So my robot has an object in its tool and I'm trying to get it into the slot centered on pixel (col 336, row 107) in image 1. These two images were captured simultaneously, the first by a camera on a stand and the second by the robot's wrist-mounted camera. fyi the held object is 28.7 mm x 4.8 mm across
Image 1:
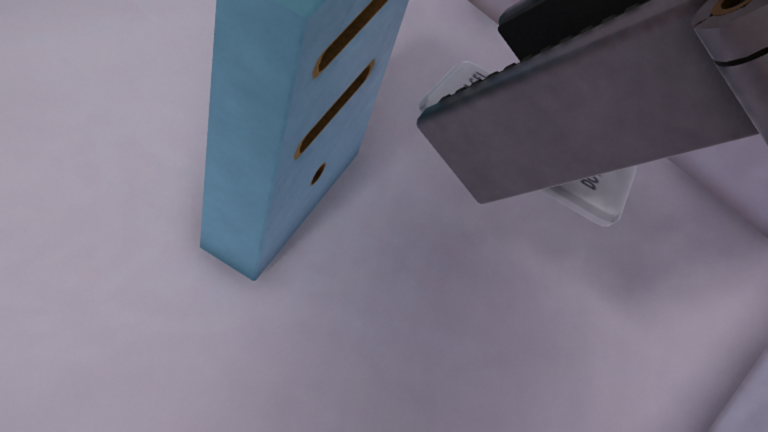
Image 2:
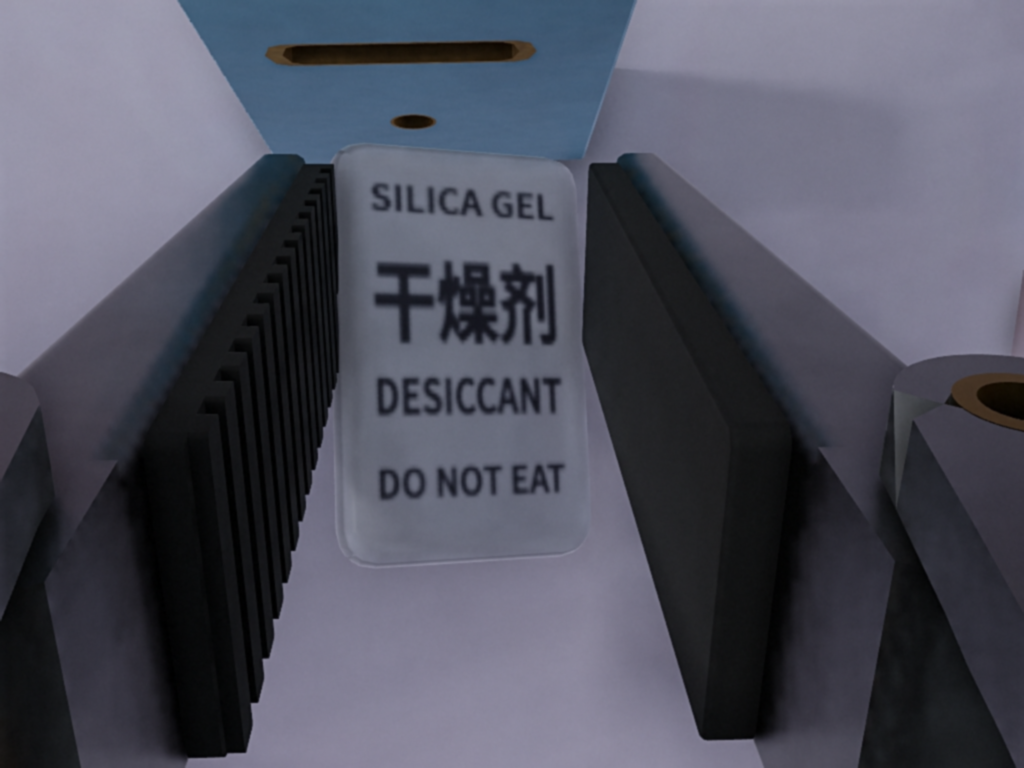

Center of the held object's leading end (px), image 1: [437, 83]
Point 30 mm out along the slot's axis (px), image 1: [451, 177]
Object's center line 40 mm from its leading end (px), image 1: [605, 181]
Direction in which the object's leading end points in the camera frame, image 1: [-0.85, -0.52, 0.11]
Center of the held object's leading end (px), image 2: [456, 149]
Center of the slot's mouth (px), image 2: [401, 53]
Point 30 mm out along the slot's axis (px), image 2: [407, 287]
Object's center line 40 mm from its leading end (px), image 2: [468, 513]
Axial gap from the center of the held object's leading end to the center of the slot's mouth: 18 mm
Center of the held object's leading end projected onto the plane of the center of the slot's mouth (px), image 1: [366, 40]
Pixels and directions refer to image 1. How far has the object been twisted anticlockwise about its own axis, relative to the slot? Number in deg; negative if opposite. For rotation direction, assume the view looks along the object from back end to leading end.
-18.9
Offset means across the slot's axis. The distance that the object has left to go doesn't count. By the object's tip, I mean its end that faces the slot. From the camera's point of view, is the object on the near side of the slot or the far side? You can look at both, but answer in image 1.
The near side.
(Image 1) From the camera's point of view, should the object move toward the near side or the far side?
Toward the far side.
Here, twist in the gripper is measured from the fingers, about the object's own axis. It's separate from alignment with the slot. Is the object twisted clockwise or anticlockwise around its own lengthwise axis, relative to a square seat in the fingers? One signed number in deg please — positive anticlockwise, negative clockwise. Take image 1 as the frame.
-18.0
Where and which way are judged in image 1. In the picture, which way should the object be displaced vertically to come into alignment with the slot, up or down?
Down
